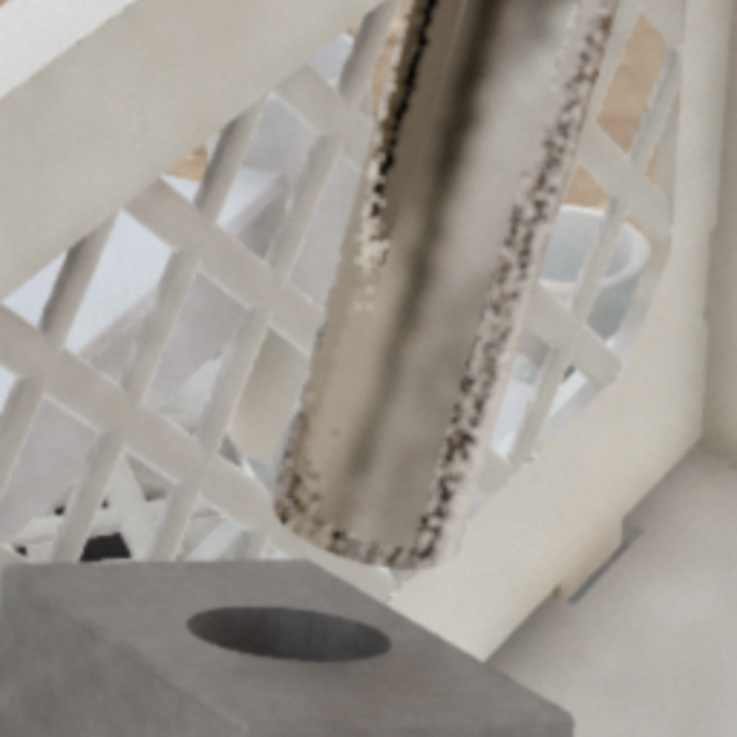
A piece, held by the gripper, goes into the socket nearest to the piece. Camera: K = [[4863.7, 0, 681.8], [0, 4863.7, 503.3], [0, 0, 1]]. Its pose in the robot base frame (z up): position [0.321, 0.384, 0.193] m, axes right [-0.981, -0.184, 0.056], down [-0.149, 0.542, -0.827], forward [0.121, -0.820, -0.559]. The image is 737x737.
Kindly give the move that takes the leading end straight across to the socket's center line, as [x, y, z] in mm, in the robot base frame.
[5.7, -2.0, -0.8]
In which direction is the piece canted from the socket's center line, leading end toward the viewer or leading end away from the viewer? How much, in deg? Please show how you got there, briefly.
If it were straight, the piece would be seen about 77° from end-on
It's seen about 66° from end-on
Its tail end leans 77 - 66 = 11° toward the viewer, so its leading end points away from the viewer
Answer: away, 11°
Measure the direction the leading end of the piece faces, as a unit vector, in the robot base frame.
[0.18, 0.21, -0.96]
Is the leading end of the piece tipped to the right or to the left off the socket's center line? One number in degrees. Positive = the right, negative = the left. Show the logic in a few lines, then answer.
Leading end at (365, 523)
30 mm back along its center line: (461, 185)
If it were straight, that would be at (406, 156)
The difference has a component of 57.4 px to the right
At about 12.76 px/mm, that's 57.4 / 12.76 = 4.5 mm
Its tail end leans asin(4.5 / 30) = 9° that way, so its leading end points to the left
Answer: -9
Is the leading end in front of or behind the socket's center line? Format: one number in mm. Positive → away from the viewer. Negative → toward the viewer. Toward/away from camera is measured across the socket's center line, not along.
-3.3
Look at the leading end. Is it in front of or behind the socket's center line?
in front
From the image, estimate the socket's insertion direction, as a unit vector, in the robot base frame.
[0.00, 0.37, -0.93]
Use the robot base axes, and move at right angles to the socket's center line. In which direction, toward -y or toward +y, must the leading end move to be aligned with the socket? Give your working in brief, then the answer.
Move to the right ≈ -5.2 mm, along [-0.98, -0.18, -0.07]
Move away from the viewer ≈ 3.3 mm, along [0.20, -0.91, -0.36]
y: -5.2 × -0.18 + 3.3 × -0.91 = -2.1 mm
Answer: -y
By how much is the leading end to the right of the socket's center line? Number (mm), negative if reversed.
5.2
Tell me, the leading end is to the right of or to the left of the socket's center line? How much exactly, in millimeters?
right, 5.2 mm
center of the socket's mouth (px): (289, 633)
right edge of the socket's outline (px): (392, 644)
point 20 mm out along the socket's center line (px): (314, 394)
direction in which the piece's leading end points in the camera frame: [-0.27, 0.88, 0.38]
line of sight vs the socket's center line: 76°
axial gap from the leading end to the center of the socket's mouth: 10.6 mm
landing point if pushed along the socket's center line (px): (352, 650)
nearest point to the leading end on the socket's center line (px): (302, 507)
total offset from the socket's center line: 6.1 mm
